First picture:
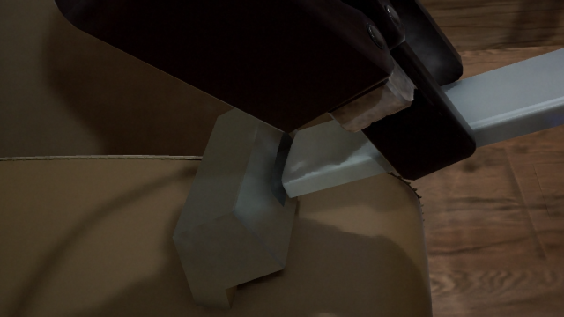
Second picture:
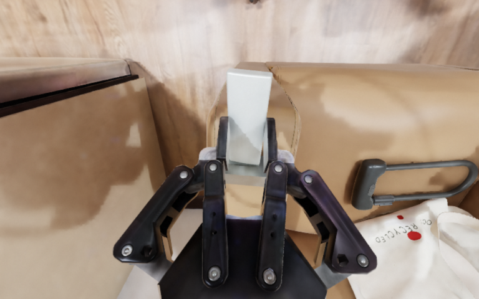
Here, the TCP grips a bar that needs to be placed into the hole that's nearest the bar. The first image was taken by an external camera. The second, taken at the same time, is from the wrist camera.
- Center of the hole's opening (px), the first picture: (283, 165)
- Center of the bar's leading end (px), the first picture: (291, 161)
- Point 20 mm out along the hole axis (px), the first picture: (338, 141)
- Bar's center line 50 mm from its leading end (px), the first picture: (451, 114)
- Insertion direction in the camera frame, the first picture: [-0.82, 0.36, 0.44]
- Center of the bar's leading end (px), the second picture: (244, 160)
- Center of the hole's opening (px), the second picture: (243, 162)
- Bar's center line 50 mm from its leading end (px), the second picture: (246, 120)
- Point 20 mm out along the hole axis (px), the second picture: (244, 150)
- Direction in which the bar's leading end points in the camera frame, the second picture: [-0.02, 0.68, 0.73]
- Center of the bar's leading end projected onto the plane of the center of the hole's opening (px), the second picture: (244, 162)
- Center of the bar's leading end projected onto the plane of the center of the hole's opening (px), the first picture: (282, 165)
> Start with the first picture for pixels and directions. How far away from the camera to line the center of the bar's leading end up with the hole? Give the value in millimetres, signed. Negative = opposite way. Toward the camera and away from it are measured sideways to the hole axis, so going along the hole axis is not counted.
0.9
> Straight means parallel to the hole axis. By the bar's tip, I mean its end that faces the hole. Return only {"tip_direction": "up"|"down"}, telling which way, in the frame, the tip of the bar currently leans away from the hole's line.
{"tip_direction": "up"}
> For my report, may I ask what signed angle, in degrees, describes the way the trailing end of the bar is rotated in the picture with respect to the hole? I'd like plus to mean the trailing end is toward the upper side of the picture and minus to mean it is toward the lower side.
-6.8°
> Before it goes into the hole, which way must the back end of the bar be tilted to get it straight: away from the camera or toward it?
The back end must be tilted 4.3° toward the camera.
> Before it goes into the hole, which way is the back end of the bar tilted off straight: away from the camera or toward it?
The back end is tilted 4.3° away from the camera.
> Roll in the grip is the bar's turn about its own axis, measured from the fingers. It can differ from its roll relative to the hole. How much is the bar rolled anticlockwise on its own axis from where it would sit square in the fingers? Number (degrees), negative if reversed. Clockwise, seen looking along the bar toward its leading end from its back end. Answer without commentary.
-9.3
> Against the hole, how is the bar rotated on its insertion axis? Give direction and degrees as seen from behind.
Clockwise 6.3°
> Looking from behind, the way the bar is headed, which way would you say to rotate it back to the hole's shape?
Counterclockwise.
